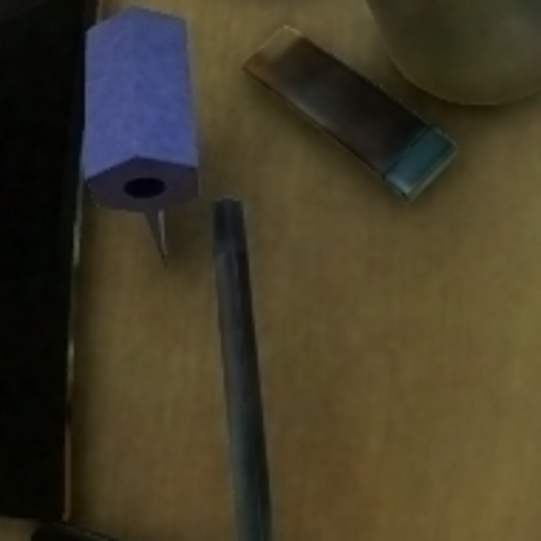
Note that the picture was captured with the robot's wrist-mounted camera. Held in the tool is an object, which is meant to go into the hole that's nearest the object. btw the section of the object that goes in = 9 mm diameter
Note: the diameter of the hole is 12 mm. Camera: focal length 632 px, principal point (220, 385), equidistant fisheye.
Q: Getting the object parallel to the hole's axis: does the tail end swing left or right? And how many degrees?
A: right, 0.3°
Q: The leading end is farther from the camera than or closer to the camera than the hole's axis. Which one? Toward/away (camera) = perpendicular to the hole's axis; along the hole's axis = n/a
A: closer
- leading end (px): (225, 203)
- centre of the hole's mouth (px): (144, 187)
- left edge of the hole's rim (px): (123, 189)
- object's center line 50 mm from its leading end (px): (242, 391)
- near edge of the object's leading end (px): (226, 195)
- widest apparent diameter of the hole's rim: 43 px
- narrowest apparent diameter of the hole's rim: 20 px
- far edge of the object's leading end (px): (225, 211)
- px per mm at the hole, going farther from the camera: 1.7
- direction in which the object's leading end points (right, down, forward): [-0.08, -0.98, 0.18]
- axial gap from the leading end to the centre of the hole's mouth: 1.1 cm
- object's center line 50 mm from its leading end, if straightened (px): (244, 391)
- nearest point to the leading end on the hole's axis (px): (146, 222)
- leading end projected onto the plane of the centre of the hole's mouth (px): (222, 168)
